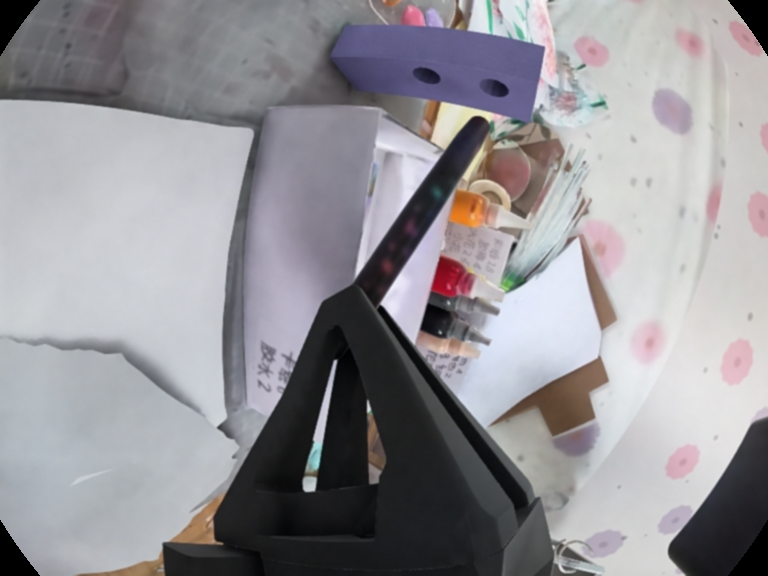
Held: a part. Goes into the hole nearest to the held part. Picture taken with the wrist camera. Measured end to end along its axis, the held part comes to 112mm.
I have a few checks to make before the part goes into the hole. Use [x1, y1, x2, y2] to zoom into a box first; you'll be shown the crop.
[430, 60, 610, 240]
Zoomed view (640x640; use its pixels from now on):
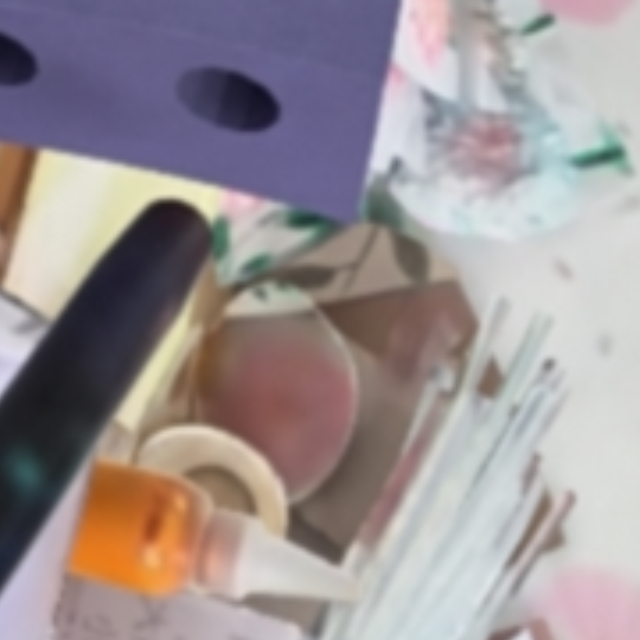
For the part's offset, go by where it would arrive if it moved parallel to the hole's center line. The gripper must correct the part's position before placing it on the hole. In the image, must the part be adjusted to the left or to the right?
To the right
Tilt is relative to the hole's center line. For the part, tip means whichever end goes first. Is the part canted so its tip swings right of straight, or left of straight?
Right
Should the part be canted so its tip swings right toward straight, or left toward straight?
Left
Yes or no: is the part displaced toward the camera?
Yes
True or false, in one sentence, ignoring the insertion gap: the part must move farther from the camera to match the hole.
True, it must move farther from the camera.
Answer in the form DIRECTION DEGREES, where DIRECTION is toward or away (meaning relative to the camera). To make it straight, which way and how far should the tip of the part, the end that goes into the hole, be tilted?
toward 15
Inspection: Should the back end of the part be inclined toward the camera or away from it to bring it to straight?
The back end should be inclined 15° away from the camera.
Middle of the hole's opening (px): [227, 100]
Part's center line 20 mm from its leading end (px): [112, 326]
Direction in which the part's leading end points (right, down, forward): [0.55, -0.83, 0.10]
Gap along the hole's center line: 21.7 mm
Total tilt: 19°
